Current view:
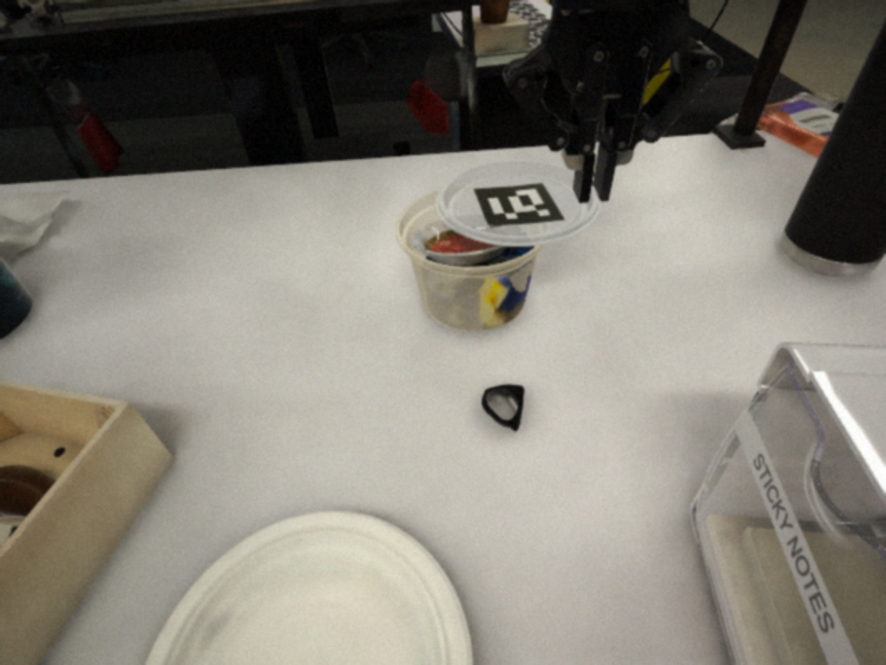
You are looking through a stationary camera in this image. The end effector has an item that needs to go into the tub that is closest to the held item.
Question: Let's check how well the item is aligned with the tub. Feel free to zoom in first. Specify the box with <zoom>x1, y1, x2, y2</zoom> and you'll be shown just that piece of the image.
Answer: <zoom>290, 0, 740, 450</zoom>
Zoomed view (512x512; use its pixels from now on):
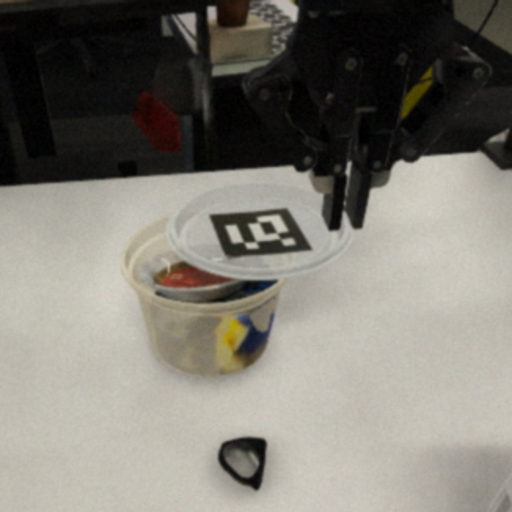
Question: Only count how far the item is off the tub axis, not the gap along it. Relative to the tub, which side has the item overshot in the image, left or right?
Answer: Right
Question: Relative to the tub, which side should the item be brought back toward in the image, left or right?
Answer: Left
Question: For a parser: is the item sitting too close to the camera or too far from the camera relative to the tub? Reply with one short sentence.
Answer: It is too far from the camera.
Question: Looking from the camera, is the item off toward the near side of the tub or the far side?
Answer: Far side
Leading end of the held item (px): [257, 236]
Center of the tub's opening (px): [207, 252]
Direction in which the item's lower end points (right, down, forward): [0.06, 0.72, 0.69]
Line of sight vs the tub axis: 57.8°
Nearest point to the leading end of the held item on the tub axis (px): [207, 247]
